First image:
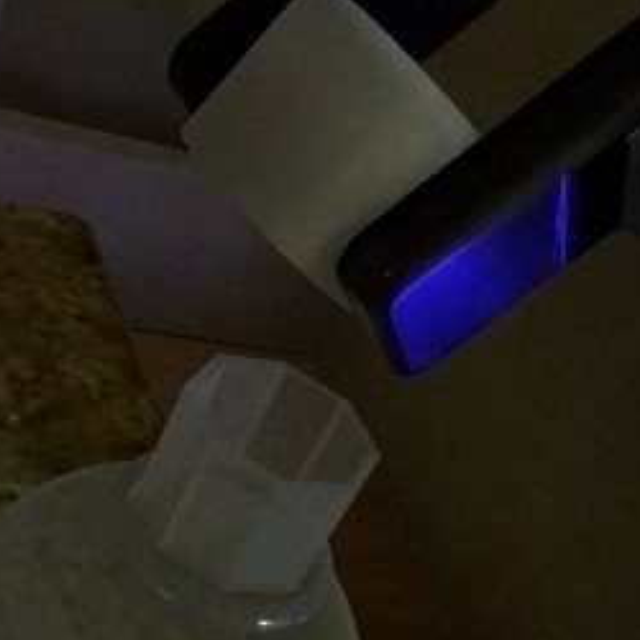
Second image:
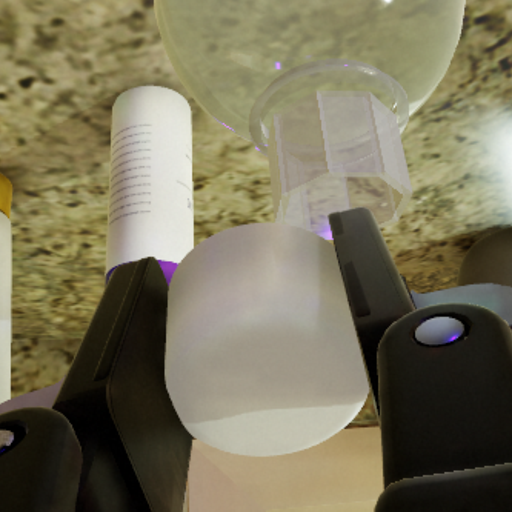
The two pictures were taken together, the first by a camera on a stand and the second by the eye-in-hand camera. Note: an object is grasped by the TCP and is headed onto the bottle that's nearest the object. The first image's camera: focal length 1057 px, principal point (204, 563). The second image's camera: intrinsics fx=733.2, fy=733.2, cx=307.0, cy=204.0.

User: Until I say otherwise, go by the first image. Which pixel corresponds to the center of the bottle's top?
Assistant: (285, 421)

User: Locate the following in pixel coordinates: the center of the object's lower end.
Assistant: (279, 227)

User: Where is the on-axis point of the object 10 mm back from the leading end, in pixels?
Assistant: (348, 151)

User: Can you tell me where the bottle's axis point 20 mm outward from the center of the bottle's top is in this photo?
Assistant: (373, 262)

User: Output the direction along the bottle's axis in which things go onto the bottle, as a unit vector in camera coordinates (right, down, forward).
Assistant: [-0.37, 0.66, 0.66]

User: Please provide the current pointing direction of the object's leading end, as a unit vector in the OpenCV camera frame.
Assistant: [-0.67, 0.64, 0.37]

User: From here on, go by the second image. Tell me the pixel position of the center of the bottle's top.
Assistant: (343, 208)

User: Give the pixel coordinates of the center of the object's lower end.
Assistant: (262, 297)

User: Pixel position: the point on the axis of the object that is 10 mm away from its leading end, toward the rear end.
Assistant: (266, 345)

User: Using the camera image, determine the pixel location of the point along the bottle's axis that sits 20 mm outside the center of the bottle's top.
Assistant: (362, 324)

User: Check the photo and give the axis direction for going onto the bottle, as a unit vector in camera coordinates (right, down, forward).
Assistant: [-0.12, -0.85, 0.51]

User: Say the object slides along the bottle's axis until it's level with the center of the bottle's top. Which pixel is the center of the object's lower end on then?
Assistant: (255, 216)

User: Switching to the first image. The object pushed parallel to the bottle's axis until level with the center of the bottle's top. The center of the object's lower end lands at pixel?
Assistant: (228, 335)

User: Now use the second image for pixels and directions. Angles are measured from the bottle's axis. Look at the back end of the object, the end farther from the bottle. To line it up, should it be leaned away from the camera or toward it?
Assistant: Away

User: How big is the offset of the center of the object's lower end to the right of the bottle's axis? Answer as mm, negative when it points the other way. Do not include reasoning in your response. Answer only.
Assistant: -14.2

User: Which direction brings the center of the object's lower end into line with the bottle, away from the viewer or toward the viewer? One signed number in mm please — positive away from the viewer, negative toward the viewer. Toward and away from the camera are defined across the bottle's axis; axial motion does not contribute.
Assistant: 1.2

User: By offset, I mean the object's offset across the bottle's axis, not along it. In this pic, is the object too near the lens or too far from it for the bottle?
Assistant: Too near

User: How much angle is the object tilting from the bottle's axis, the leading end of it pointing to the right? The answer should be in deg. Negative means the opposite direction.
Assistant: -1

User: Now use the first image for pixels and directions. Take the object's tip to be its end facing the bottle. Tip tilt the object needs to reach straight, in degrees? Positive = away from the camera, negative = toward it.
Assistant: +18°

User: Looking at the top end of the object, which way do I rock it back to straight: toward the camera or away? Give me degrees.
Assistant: Toward the camera, 18°

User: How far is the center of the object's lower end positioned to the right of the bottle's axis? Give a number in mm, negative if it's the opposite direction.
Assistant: -9.9

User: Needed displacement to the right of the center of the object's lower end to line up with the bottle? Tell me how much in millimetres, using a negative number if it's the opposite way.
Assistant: 9.9
